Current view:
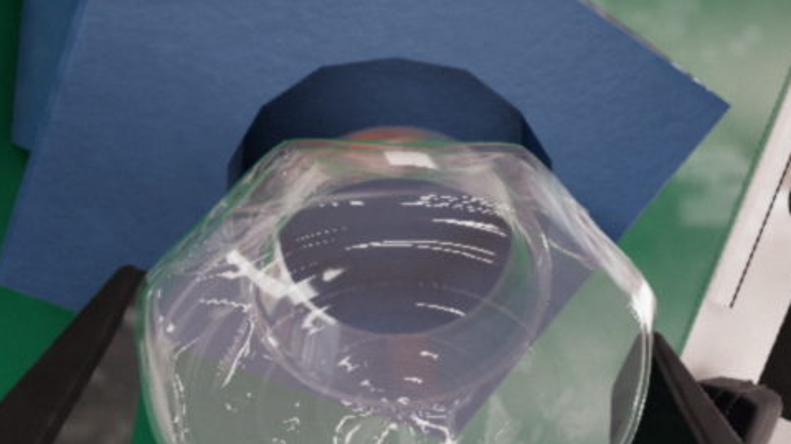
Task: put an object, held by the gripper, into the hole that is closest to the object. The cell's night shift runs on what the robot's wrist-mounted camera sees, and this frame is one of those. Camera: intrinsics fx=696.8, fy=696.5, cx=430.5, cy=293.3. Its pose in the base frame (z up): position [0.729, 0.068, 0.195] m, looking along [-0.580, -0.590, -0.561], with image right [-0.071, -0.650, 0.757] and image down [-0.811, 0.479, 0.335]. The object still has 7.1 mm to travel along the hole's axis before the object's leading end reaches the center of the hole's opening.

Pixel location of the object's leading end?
[396, 242]

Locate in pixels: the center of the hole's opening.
[392, 222]

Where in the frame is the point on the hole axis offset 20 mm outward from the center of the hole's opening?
[400, 285]

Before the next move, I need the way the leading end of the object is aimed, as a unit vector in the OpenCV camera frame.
[-0.05, -0.57, 0.82]

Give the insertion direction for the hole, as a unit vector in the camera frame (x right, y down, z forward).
[-0.11, -0.57, 0.81]

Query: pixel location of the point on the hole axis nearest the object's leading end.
[395, 242]

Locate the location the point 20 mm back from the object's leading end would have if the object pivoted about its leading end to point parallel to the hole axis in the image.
[405, 312]

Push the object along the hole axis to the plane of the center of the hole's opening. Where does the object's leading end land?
[394, 222]

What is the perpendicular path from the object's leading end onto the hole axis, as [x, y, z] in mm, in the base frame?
[0.0, 0.2, -0.2]

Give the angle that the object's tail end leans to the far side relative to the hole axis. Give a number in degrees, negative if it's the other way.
-1

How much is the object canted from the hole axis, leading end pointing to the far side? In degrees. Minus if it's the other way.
1

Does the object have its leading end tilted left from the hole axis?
No

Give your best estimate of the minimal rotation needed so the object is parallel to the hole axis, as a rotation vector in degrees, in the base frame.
[3, -1, 1]
